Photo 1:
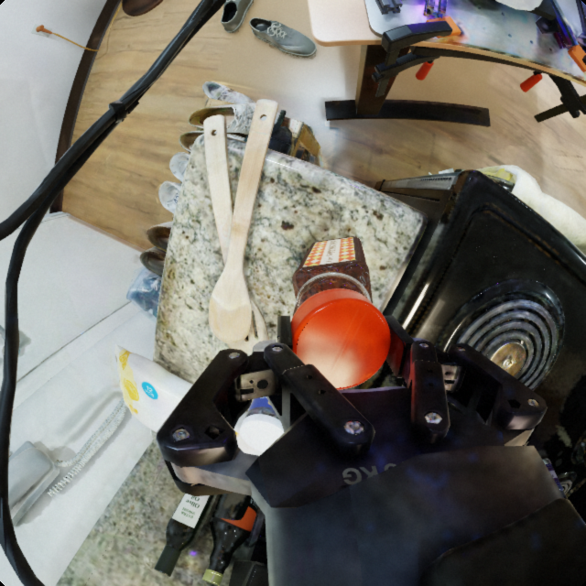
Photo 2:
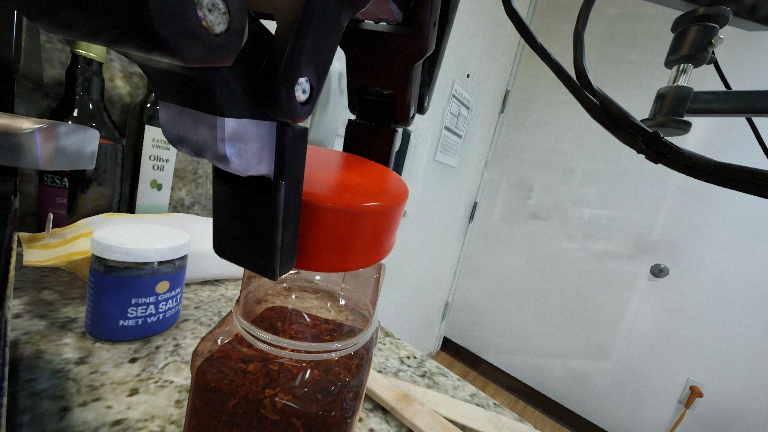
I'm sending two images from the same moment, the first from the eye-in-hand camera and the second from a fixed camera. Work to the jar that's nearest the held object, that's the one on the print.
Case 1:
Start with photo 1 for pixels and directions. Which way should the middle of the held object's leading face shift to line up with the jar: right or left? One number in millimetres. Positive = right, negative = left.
-3.2

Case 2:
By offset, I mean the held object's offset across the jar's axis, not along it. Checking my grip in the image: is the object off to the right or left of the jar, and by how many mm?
Right, 3.2 mm

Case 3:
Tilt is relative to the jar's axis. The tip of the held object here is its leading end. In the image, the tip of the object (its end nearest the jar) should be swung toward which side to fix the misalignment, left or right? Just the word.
right

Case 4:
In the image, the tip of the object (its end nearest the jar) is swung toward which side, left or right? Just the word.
left

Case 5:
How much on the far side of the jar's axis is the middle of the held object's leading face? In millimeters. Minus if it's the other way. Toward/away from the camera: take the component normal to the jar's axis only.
1.0

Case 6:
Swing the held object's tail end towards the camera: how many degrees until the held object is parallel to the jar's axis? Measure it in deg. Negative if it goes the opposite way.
-6.9

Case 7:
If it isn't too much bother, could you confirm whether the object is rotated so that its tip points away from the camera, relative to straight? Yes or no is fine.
Yes

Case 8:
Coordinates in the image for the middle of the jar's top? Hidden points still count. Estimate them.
(331, 322)

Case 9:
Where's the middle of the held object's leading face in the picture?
(335, 332)

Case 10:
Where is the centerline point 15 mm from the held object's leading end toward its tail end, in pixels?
(340, 343)

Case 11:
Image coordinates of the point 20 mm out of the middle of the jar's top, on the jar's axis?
(329, 338)

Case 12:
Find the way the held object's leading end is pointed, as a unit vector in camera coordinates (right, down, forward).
[-0.06, -0.26, 0.96]

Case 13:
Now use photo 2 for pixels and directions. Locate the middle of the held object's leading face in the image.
(319, 225)

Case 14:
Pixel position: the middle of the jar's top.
(321, 252)

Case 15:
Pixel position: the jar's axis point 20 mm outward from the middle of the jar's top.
(331, 201)

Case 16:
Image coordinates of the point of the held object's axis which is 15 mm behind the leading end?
(326, 186)

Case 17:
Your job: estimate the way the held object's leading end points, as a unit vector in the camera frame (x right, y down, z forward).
[-0.24, 0.89, 0.39]

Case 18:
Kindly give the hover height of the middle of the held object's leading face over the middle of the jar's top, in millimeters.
10.9

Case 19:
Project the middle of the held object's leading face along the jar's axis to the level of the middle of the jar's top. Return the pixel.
(314, 253)

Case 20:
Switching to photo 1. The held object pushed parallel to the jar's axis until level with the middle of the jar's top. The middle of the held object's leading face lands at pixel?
(336, 324)
